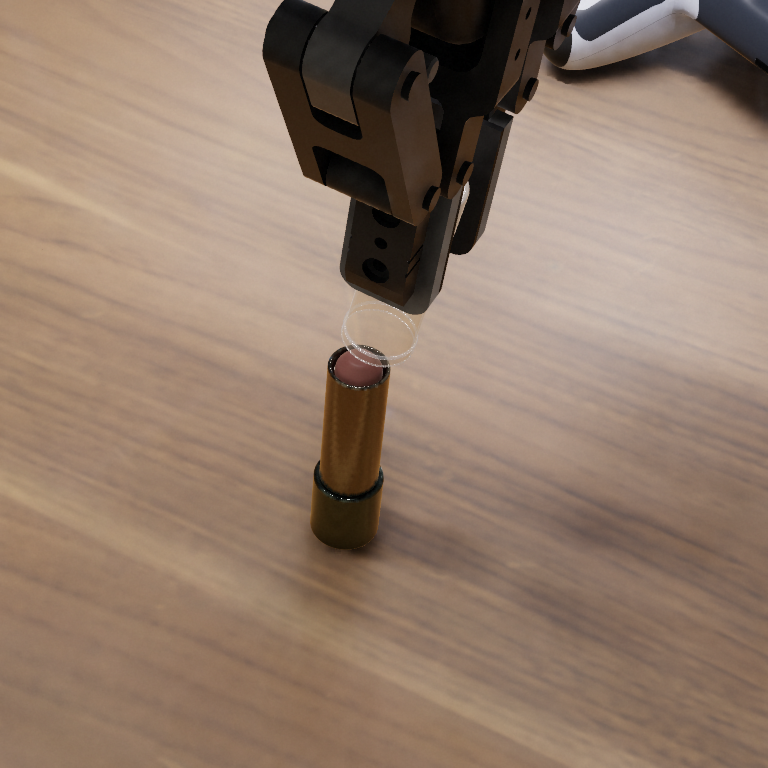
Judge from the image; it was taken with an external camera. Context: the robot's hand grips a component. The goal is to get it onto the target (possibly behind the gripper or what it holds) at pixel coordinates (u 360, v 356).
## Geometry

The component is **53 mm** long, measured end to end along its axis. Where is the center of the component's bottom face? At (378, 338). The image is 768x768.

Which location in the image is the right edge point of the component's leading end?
(414, 345)
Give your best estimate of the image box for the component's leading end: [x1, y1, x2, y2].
[341, 309, 414, 367]
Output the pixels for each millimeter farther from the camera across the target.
3.0
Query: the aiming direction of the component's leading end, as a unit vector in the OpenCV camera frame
[-0.22, 0.63, 0.75]
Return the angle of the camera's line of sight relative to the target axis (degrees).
45.2
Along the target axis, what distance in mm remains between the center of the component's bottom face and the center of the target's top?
1.8 mm
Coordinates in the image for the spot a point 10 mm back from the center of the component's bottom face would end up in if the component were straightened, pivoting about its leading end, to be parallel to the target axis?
(381, 307)
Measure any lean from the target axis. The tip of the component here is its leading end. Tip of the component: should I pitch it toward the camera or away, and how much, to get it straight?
Toward, 3.5°
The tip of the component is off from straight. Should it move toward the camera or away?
toward
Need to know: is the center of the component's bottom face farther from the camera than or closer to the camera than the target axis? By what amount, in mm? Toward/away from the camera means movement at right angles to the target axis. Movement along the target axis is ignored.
5.1 mm farther
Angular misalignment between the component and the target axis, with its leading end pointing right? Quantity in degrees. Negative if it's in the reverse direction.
-8.7
